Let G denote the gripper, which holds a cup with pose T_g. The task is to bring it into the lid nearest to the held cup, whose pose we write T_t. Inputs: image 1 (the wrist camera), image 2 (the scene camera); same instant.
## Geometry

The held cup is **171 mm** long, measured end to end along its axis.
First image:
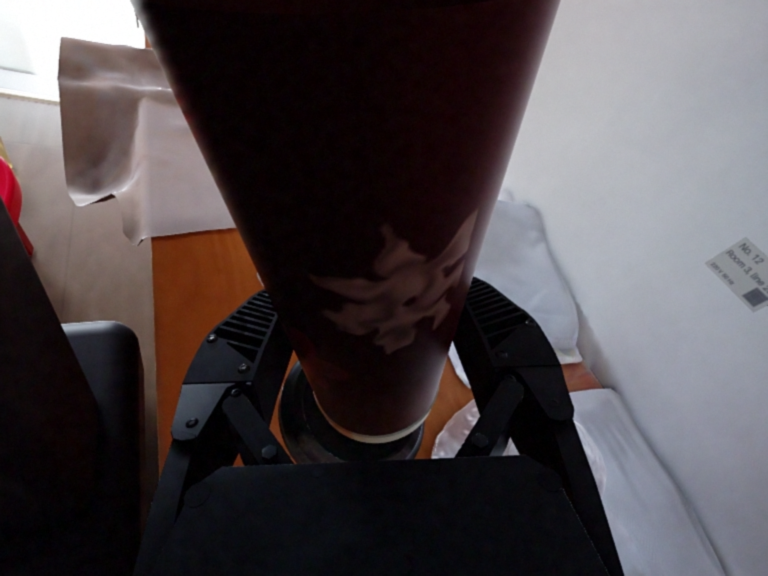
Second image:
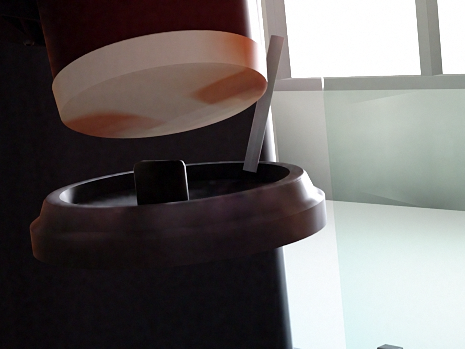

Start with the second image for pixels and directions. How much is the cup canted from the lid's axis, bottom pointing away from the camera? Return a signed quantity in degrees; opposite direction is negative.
-23
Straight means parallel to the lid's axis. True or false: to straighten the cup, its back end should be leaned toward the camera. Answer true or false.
true
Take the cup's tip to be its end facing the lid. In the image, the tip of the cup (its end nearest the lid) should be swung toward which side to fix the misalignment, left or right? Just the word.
left
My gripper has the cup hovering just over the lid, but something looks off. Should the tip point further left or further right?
Further left.
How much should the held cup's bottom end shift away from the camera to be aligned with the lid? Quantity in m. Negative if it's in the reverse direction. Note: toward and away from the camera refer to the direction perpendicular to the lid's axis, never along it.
0.000
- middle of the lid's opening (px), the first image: [361, 400]
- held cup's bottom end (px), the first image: [376, 384]
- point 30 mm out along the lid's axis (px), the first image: [380, 379]
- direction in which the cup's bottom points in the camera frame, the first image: [0.02, 0.69, 0.73]
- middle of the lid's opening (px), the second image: [175, 182]
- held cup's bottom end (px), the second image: [165, 105]
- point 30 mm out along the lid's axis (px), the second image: [164, 85]
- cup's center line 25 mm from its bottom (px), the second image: [152, 29]
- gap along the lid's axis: 0.024 m
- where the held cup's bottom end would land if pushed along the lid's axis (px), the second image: [173, 182]
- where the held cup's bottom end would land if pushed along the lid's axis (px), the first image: [361, 400]
